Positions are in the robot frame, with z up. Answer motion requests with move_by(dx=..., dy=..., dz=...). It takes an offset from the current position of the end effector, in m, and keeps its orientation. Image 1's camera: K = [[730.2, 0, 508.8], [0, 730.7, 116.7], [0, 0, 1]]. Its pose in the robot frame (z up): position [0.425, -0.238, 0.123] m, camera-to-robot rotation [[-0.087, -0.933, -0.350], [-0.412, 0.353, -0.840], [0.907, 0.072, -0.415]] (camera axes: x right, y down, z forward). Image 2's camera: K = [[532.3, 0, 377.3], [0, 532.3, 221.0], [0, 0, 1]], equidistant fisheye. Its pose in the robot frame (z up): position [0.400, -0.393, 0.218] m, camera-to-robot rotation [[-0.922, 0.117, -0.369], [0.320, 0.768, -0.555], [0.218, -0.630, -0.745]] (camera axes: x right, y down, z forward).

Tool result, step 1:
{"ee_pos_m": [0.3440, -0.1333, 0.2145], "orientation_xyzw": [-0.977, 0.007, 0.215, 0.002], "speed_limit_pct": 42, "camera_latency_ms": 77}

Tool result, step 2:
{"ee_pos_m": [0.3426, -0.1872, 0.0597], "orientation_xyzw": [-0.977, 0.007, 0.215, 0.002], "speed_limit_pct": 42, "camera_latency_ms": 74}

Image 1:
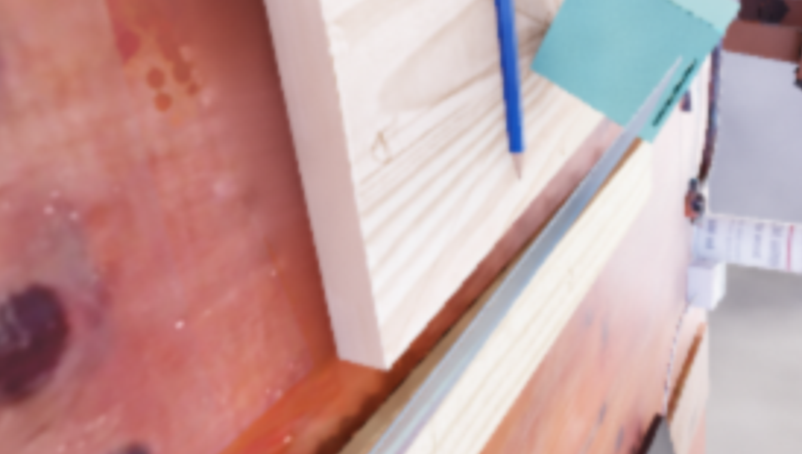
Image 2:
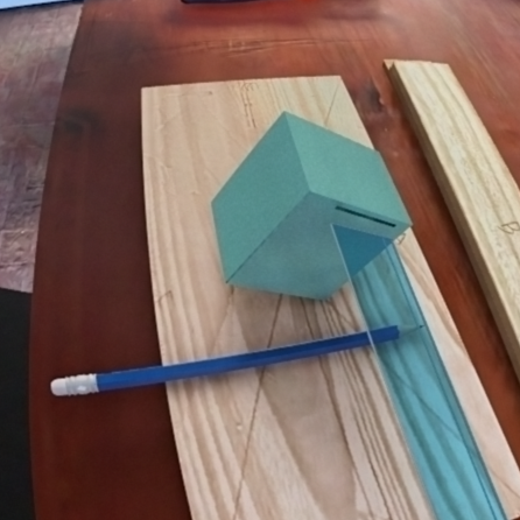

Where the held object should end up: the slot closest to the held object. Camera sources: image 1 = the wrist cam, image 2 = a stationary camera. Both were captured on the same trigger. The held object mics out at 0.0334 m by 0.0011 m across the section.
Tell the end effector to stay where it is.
move_by(dx=0.0000, dy=0.0000, dz=0.0000)

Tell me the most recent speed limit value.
42%

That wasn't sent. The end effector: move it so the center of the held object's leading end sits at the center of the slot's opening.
move_by(dx=-0.0025, dy=-0.0038, dz=0.0037)
